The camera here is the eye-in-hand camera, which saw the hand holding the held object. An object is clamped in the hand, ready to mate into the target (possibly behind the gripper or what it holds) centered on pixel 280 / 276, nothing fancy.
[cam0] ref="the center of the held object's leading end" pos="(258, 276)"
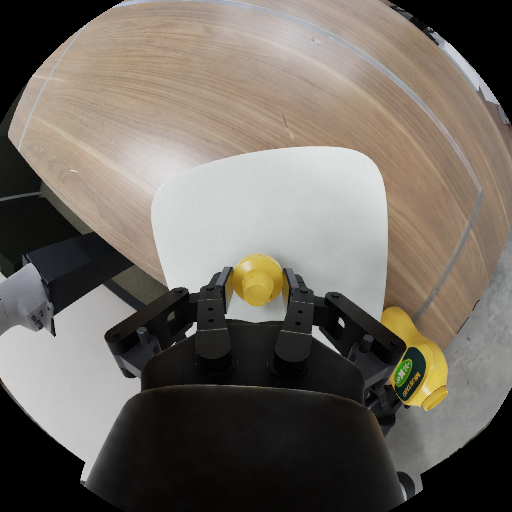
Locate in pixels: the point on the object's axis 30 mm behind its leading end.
(257, 294)

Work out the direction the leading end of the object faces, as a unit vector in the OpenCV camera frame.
[0.04, -0.30, 0.95]

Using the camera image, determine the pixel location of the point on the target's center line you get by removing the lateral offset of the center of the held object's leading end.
(281, 279)

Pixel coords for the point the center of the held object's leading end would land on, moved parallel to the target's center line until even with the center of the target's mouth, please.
(258, 274)

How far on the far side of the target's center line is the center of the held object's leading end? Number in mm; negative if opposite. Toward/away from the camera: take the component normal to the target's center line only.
-3.7

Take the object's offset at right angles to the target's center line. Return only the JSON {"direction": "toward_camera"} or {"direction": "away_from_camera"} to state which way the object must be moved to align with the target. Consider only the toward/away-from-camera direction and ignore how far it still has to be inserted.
{"direction": "away_from_camera"}

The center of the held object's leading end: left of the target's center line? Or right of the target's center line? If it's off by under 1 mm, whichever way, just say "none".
Left

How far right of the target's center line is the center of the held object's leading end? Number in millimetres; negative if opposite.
-19.2
